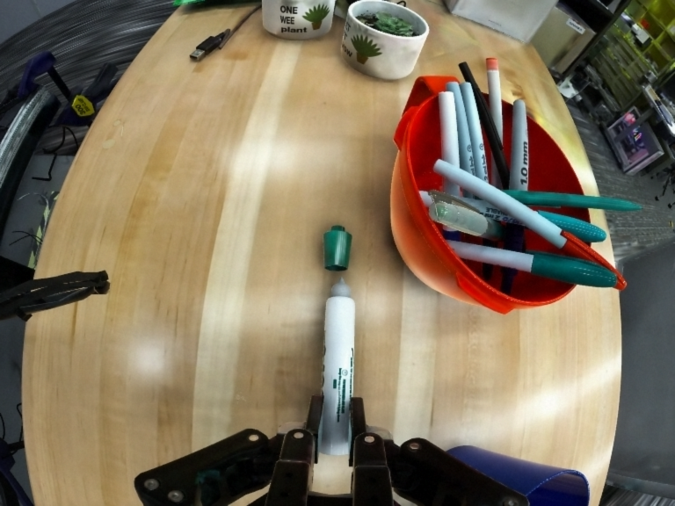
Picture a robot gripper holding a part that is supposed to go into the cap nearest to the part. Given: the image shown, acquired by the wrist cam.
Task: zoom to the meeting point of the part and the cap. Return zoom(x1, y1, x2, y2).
zoom(290, 240, 400, 350)
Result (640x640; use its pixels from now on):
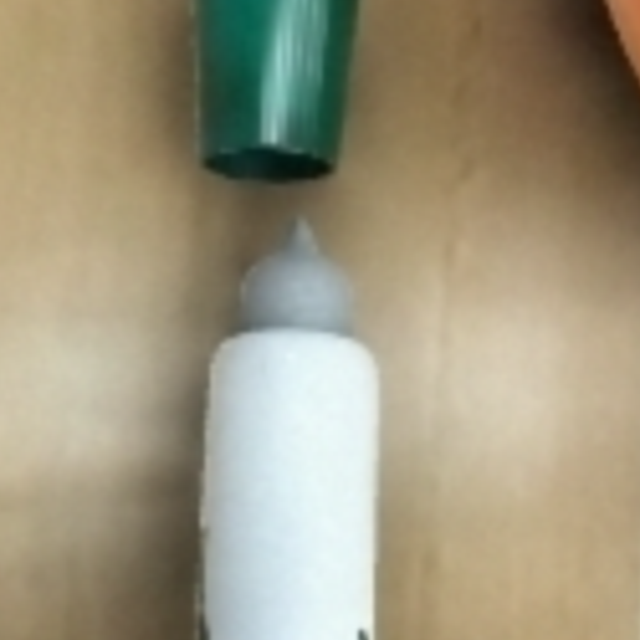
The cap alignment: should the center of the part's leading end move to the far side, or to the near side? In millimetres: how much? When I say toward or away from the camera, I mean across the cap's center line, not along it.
Hard to tell from this view: somewhere between 3.0 mm to the near side and 7.0 mm to the far side. A closer look or another angle would help.
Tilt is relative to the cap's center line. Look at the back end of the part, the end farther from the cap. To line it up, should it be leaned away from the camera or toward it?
Away
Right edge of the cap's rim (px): [333, 169]
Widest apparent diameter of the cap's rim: 129 px
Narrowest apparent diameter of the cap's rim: 32 px
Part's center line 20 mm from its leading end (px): [293, 398]
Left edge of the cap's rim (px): [204, 163]
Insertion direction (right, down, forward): [0.04, -0.95, 0.30]
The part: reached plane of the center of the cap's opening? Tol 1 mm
No
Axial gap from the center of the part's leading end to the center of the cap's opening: 5.7 mm
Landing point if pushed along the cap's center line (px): [301, 167]
